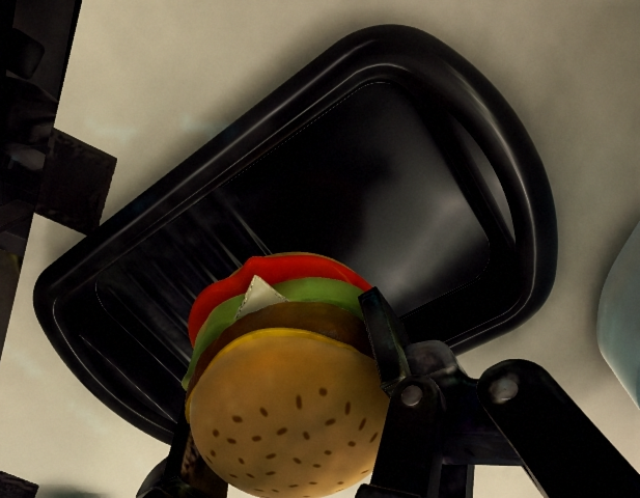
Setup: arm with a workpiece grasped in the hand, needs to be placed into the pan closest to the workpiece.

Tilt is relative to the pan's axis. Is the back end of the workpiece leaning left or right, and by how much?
Right, 8°
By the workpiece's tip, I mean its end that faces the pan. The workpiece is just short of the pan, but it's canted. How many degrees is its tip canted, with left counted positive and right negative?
+8°
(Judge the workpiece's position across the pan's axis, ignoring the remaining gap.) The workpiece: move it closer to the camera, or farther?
Farther
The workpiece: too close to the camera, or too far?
Too close
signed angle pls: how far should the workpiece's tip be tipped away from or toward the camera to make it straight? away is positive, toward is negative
+7°
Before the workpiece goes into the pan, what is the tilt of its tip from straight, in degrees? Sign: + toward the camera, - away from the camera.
+7°
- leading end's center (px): [295, 319]
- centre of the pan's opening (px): [274, 305]
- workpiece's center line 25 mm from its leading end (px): [296, 367]
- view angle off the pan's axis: 34°
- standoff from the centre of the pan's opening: 23.2 mm
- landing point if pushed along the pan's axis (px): [299, 290]
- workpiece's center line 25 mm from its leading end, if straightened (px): [288, 360]
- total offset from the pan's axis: 15.0 mm
